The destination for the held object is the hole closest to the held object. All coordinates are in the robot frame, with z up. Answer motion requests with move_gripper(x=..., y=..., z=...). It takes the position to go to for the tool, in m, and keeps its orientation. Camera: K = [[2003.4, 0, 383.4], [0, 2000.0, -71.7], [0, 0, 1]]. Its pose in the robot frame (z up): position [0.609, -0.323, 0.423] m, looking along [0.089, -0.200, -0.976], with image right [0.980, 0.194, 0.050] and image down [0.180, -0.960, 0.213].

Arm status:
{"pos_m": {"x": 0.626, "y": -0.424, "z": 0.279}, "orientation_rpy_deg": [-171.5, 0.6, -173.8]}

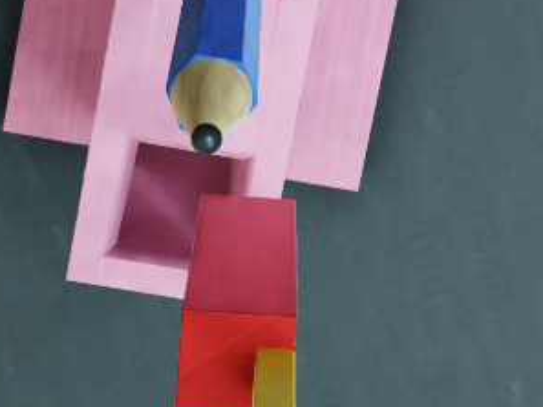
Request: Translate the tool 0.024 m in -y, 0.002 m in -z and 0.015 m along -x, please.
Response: move_gripper(x=0.611, y=-0.448, z=0.277)
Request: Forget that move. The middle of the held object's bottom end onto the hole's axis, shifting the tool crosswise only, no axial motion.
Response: move_gripper(x=0.615, y=-0.430, z=0.279)
